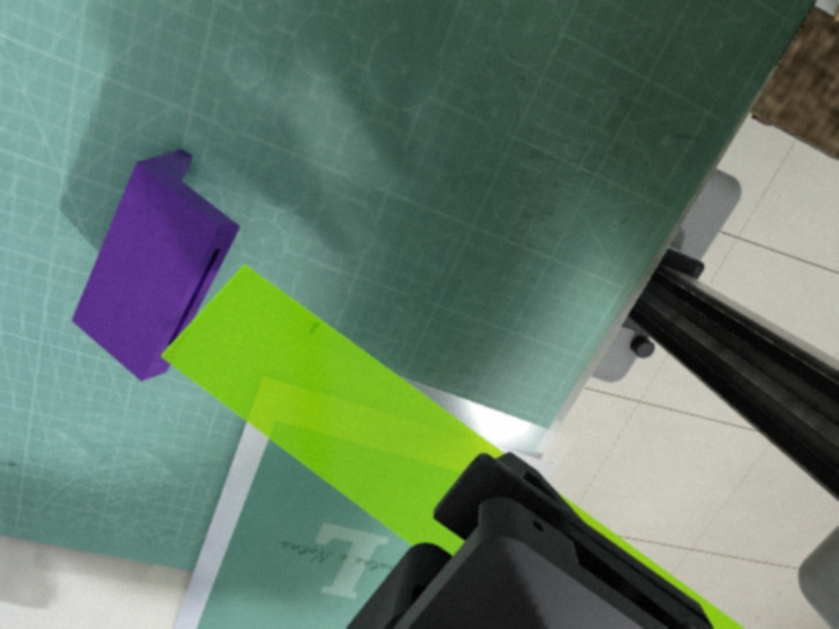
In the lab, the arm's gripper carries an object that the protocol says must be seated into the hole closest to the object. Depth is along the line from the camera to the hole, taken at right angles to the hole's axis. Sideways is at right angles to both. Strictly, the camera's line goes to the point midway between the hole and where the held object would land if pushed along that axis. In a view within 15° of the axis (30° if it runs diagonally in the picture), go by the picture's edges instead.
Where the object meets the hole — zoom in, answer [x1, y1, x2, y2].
[120, 140, 540, 560]
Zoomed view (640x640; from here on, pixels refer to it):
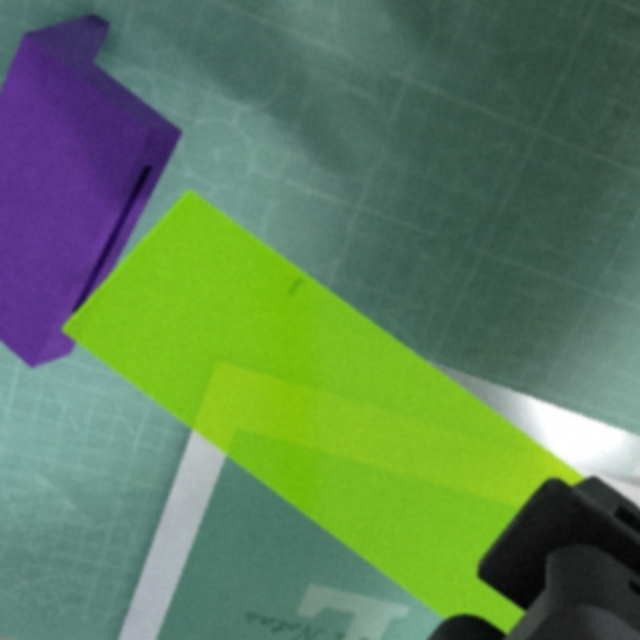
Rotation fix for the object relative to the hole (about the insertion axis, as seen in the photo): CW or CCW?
CCW
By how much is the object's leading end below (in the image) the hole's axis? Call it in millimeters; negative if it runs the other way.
0
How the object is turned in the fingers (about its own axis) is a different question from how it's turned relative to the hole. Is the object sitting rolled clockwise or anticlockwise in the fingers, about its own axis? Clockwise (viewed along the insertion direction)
clockwise
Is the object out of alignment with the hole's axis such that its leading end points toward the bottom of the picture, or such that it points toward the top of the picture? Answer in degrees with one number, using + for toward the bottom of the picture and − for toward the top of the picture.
3
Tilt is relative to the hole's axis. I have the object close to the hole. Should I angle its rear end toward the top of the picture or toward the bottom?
Bottom
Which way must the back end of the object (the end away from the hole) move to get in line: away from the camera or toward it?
Toward it
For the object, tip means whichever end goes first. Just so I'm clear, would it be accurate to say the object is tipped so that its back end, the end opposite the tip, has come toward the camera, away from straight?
No
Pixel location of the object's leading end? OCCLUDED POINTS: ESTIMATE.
(128, 257)
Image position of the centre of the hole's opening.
(110, 242)
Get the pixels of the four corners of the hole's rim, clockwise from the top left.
(144, 166), (153, 165), (80, 311), (71, 313)
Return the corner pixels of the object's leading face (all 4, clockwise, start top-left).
(187, 189), (190, 192), (65, 329), (60, 327)
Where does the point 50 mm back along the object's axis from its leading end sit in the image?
(274, 366)
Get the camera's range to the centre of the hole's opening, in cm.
22.1 cm
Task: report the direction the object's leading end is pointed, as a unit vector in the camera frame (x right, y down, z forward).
[-0.81, -0.58, 0.06]
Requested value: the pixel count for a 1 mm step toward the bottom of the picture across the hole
3.8
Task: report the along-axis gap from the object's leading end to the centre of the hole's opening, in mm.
7 mm
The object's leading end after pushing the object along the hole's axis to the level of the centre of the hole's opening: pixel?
(110, 243)
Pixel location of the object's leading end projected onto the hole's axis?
(128, 256)
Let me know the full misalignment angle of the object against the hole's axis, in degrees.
5°
